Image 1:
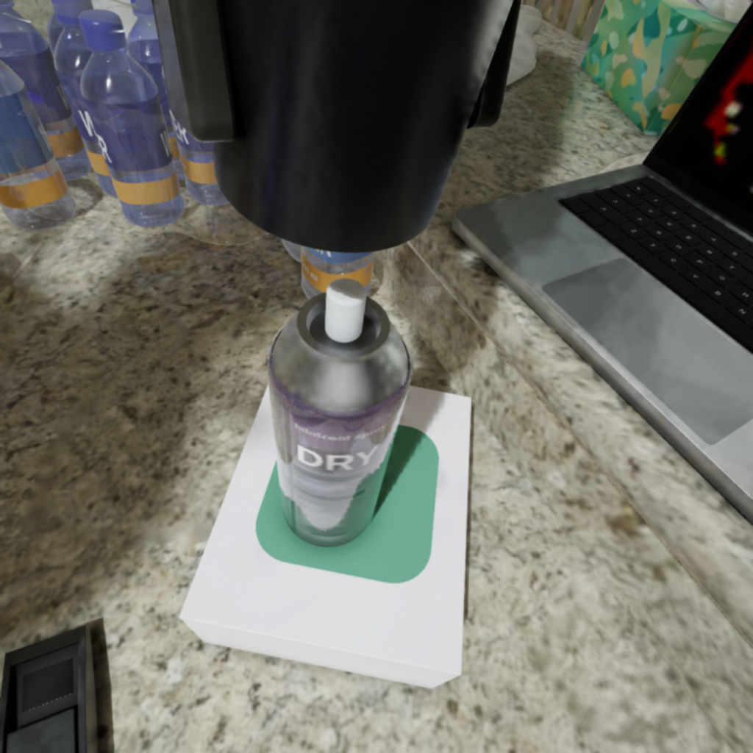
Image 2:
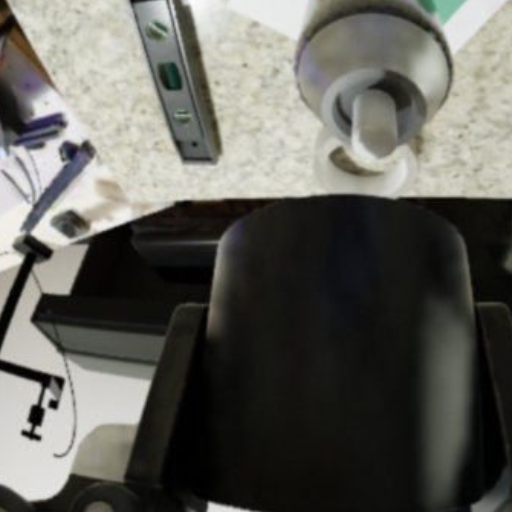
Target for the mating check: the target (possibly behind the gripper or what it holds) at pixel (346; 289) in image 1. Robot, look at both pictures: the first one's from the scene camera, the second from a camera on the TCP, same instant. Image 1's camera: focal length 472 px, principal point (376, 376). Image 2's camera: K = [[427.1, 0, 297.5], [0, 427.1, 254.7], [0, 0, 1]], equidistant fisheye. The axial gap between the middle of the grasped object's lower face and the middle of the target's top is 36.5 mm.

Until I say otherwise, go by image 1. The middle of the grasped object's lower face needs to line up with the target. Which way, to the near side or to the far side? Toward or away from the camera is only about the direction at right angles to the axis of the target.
far side
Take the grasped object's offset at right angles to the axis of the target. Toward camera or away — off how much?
3 mm toward the camera.
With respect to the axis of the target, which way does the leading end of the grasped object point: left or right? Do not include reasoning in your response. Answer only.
left
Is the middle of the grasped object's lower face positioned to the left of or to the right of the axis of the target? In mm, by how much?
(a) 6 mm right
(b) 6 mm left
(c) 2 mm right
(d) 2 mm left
b
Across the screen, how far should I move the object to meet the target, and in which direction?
6 mm to the right
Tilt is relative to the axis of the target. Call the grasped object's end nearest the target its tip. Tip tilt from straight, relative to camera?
4° away from the camera.
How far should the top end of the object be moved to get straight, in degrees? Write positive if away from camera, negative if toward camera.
+4°
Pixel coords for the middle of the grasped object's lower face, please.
(330, 176)
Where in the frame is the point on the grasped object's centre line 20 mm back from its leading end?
(344, 86)
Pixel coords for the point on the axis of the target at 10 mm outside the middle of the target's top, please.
(349, 262)
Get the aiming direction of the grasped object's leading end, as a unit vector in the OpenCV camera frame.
[-0.21, 0.55, 0.81]
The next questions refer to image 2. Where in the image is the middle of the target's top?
(374, 145)
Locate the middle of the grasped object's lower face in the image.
(341, 265)
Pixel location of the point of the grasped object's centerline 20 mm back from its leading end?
(341, 359)
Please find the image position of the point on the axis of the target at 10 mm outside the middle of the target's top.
(374, 172)
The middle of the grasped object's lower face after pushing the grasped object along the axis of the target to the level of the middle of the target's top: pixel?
(349, 145)
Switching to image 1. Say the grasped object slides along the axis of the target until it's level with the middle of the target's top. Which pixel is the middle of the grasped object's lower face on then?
(326, 294)
